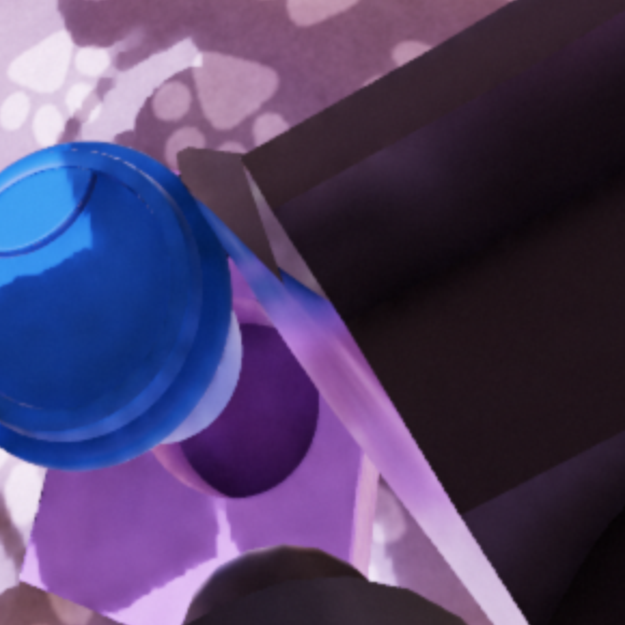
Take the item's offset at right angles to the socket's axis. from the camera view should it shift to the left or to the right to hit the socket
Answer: to the right
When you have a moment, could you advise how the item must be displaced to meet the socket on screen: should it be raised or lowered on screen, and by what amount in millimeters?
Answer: Lowered, 3.2 mm
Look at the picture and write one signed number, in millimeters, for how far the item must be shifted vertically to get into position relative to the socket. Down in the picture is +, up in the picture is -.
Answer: +3.2 mm
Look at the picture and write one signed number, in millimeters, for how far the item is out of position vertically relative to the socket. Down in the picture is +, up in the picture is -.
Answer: -3.2 mm
